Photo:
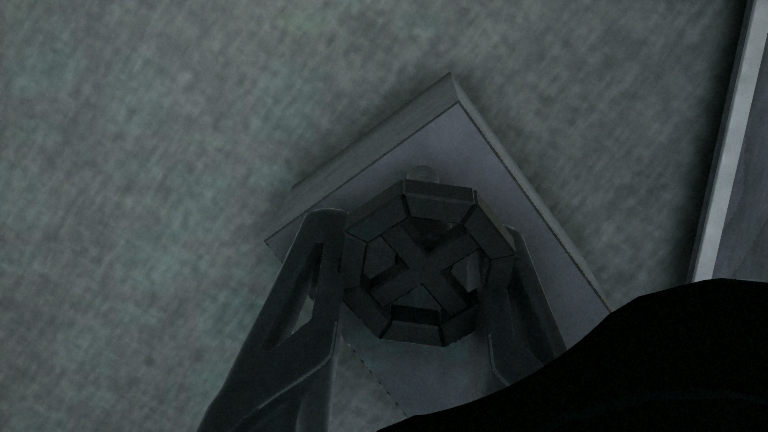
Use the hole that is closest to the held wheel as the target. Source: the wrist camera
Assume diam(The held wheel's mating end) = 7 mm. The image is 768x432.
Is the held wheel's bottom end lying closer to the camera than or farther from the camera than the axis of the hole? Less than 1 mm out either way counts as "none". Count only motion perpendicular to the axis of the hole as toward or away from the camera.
Closer

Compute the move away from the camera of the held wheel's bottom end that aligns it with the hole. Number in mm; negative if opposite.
9.6

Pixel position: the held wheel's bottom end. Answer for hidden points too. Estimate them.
(422, 172)

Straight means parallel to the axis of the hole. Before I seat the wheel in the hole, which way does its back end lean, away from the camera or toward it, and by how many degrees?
Away from the camera, by 11.5 degrees.

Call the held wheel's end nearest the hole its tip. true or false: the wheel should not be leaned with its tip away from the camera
false

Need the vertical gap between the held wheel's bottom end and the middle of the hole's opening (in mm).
2.7 mm

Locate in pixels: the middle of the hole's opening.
(409, 231)

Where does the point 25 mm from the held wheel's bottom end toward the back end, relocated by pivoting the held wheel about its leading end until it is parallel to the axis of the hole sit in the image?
(424, 223)

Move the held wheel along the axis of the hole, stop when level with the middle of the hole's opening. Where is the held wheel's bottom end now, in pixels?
(422, 168)

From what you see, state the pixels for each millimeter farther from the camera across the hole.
6.4

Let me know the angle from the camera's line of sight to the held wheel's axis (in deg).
25.1°
